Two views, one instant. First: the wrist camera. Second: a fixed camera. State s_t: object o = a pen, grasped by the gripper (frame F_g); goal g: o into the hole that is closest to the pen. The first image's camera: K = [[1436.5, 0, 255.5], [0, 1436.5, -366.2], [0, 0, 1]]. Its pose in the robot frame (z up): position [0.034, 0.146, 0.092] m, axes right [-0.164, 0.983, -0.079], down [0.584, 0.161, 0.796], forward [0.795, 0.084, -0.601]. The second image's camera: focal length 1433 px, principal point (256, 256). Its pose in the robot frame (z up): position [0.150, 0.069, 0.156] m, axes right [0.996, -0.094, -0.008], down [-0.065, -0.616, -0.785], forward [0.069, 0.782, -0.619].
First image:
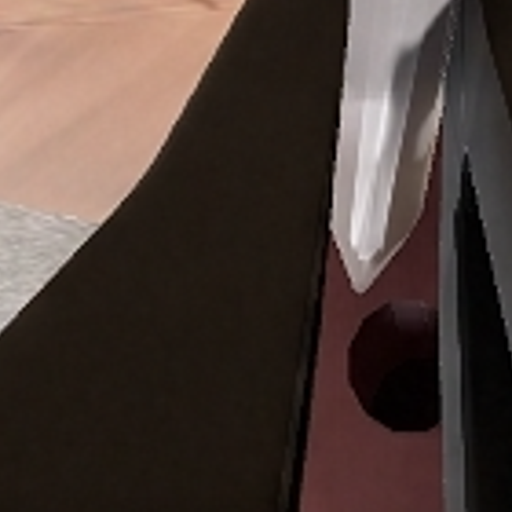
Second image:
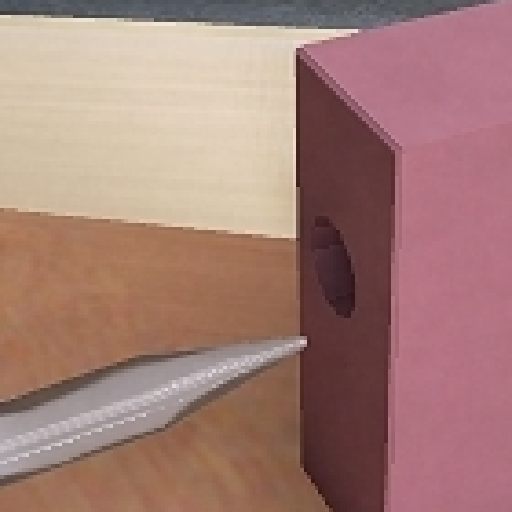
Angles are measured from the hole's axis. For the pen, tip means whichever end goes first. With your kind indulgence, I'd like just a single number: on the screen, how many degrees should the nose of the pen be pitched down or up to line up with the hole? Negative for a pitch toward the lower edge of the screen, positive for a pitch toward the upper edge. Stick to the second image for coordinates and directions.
-2.8°
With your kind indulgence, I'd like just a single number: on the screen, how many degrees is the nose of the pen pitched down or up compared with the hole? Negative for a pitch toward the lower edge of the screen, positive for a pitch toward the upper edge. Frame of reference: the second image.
+2.8°
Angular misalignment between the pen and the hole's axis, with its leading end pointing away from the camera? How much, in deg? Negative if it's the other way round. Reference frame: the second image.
-13.6
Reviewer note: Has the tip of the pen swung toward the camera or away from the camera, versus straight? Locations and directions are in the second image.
The tip has swung 13.6° toward the camera.
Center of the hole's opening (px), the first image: (407, 364)
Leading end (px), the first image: (360, 287)
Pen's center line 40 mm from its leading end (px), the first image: (395, 26)
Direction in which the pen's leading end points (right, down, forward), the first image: [-0.01, 0.75, 0.66]
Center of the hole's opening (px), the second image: (332, 267)
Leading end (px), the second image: (305, 340)
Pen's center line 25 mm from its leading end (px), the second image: (65, 423)
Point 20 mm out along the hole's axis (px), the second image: (144, 319)
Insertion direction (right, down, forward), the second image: [0.92, -0.25, 0.30]
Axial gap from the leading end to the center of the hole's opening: 4.7 mm
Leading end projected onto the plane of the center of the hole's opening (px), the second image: (348, 328)
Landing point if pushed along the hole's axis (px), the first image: (364, 301)
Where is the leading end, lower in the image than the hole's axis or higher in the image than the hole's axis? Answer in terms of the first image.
Higher
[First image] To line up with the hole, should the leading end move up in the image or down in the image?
Down
